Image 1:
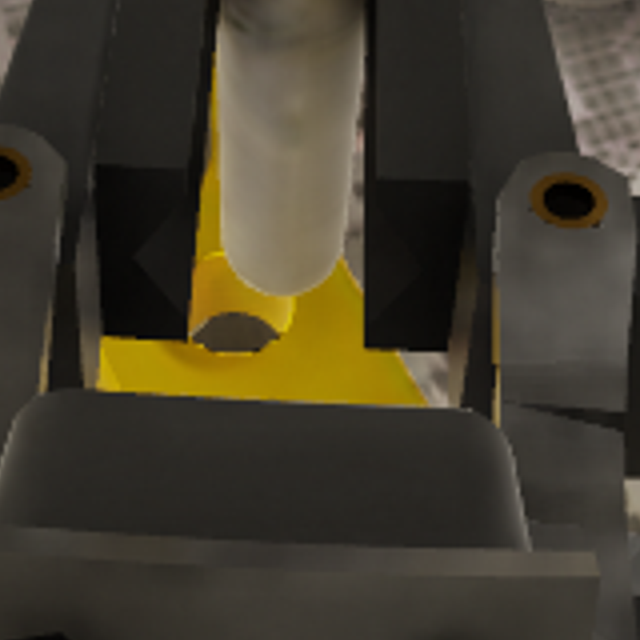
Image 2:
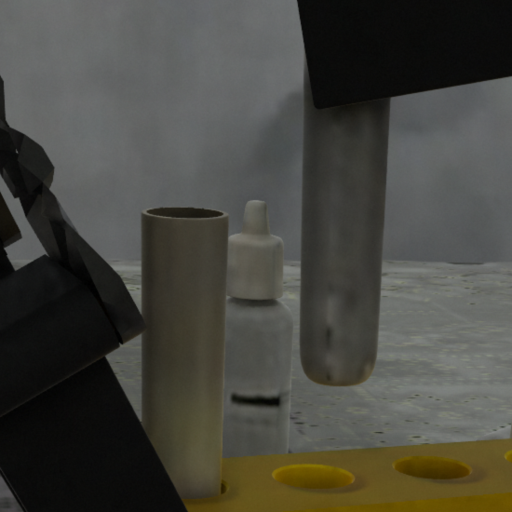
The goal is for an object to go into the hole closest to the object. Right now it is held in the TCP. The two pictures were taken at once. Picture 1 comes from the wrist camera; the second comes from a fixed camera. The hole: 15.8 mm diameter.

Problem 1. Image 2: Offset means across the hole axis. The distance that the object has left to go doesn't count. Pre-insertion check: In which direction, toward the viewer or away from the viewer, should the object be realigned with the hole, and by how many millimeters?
Toward the viewer, 6.2 mm
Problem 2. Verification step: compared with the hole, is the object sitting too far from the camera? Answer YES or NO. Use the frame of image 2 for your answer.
YES
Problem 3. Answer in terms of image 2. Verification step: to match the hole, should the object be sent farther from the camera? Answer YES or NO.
NO
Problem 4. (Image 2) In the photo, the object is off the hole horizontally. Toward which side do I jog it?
The left side
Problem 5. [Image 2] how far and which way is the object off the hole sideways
3.8 mm right
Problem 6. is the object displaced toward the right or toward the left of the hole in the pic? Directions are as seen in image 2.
toward the right
